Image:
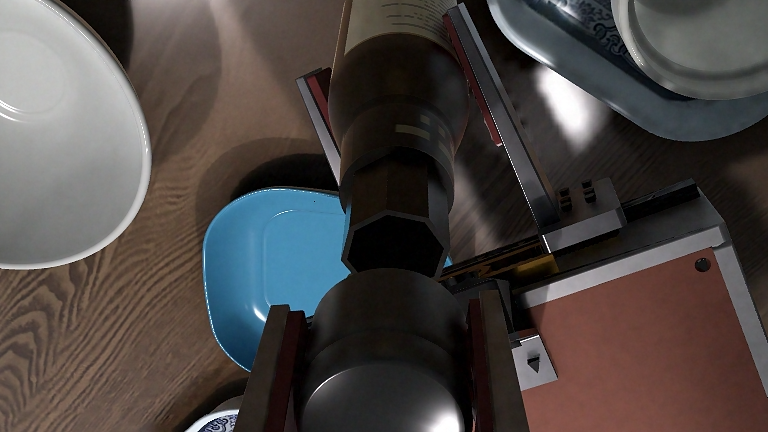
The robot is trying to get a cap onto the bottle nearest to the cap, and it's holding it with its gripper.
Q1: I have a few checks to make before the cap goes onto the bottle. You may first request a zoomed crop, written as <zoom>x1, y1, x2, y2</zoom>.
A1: <zoom>250, 52, 630, 432</zoom>
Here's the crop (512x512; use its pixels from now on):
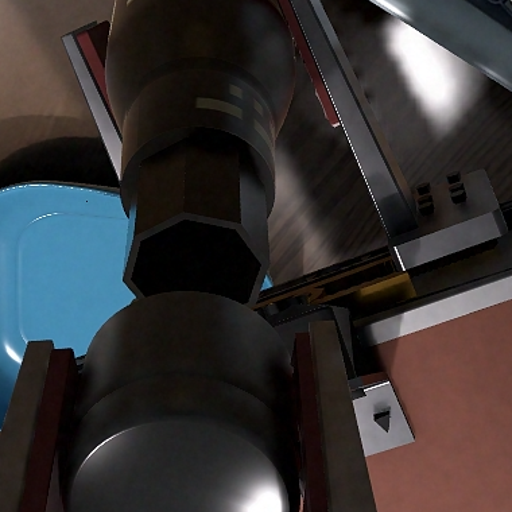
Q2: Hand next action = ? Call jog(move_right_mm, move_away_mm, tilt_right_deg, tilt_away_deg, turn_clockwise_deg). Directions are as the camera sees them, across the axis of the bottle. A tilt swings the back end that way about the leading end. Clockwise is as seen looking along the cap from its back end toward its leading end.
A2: jog(0.8, 4.3, 1, 9, 0)
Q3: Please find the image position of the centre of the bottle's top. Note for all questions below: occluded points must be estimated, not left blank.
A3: (195, 272)
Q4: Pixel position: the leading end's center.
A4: (188, 381)
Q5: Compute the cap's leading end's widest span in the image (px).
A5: 211 px
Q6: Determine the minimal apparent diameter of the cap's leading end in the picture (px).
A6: 173 px
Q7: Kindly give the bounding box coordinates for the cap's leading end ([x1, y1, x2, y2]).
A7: [83, 291, 293, 464]
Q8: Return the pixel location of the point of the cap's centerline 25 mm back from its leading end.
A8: (180, 498)
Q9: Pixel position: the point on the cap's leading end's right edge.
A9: (294, 385)
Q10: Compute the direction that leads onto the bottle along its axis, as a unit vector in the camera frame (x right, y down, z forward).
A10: [0.02, -0.59, 0.81]
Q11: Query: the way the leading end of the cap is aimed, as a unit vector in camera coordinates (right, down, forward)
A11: [0.04, -0.46, 0.89]
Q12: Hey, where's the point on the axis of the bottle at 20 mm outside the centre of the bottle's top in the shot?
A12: (193, 351)
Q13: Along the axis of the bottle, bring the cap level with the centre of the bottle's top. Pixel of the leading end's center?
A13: (191, 252)
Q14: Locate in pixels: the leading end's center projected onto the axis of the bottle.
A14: (192, 402)
